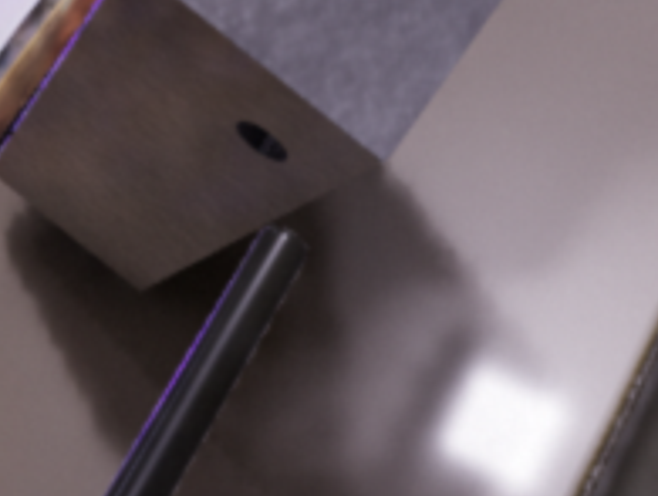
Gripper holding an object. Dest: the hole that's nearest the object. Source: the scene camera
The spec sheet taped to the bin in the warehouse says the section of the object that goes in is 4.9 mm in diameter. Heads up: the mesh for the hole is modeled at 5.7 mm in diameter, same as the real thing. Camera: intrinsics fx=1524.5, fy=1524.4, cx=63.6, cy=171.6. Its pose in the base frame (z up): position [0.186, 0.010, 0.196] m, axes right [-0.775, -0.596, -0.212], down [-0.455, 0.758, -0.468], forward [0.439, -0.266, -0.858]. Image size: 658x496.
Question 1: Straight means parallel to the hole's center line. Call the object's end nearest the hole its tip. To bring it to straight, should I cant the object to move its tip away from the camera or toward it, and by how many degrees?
Tip away from the camera, 6°

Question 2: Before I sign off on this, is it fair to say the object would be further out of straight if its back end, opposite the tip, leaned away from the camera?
Yes

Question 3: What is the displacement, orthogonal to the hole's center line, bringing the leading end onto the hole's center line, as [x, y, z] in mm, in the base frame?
[8.9, 0.0, -4.1]

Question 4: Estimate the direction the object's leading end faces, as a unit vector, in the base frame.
[0.06, -0.99, 0.13]

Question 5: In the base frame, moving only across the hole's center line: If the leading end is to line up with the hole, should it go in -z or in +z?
-z

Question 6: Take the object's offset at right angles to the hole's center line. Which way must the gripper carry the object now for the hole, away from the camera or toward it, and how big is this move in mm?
Away from the camera, 6.9 mm.

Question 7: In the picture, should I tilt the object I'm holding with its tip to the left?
No

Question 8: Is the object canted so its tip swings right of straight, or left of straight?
Left

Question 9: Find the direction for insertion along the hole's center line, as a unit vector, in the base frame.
[0.00, -1.00, 0.00]

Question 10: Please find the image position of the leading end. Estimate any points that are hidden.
x=289, y=234

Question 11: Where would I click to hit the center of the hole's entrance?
x=261, y=141

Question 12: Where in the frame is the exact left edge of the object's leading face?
x=266, y=221

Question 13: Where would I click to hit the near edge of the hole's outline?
x=267, y=131

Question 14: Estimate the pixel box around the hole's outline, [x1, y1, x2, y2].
[236, 121, 287, 161]

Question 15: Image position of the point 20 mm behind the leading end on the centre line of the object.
x=174, y=434

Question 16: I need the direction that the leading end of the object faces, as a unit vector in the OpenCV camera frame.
[0.52, -0.84, 0.18]

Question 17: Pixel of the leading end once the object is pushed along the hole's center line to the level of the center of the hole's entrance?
x=340, y=163

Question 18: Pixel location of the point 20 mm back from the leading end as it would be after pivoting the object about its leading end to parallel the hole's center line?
x=156, y=418
